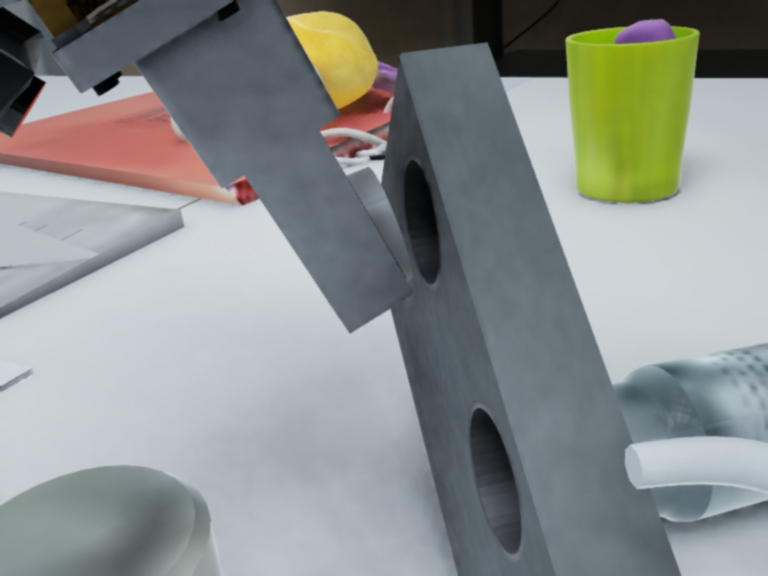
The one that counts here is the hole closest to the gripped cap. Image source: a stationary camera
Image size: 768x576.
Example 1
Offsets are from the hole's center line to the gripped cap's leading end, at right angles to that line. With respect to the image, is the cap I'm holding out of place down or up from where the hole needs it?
up

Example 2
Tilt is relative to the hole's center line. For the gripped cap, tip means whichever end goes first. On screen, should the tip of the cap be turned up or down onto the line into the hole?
down

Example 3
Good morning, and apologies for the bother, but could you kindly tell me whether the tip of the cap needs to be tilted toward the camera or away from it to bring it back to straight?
Away

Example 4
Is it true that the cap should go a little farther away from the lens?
No
